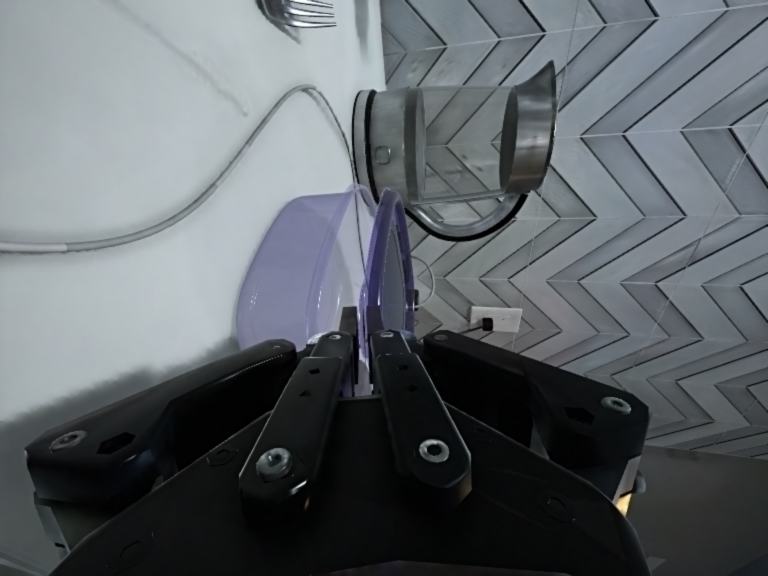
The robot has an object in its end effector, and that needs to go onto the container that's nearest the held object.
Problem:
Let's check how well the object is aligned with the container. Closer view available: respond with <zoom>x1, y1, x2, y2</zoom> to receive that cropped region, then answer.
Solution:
<zoom>180, 150, 560, 530</zoom>
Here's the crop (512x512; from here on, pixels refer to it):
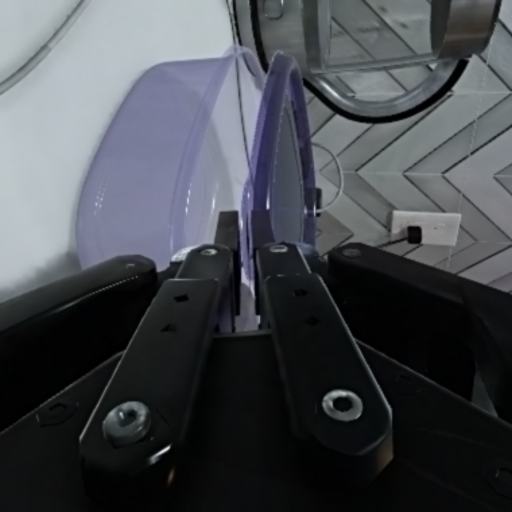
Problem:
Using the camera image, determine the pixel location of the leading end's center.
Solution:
(286, 209)
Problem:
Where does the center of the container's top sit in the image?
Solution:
(250, 207)
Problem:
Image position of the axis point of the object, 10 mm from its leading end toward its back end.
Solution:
(301, 208)
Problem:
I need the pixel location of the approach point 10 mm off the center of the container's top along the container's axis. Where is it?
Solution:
(266, 208)
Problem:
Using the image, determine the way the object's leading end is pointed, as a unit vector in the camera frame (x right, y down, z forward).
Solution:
[-0.98, 0.03, 0.20]
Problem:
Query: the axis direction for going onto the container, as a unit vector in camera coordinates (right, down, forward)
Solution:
[-0.98, -0.03, 0.22]
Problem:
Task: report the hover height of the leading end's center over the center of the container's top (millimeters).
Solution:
18.9 mm
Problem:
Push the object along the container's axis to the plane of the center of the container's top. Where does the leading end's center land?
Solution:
(257, 207)
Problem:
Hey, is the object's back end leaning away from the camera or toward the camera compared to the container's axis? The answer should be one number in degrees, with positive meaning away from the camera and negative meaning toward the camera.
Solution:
+1
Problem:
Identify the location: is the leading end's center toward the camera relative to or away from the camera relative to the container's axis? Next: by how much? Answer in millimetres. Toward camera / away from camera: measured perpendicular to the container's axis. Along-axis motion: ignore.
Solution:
Unclear from this view: probably between 14.0 mm away and 27.0 mm away. I'd look again from closer, or from another side.
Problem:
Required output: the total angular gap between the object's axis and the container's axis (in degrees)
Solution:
3°
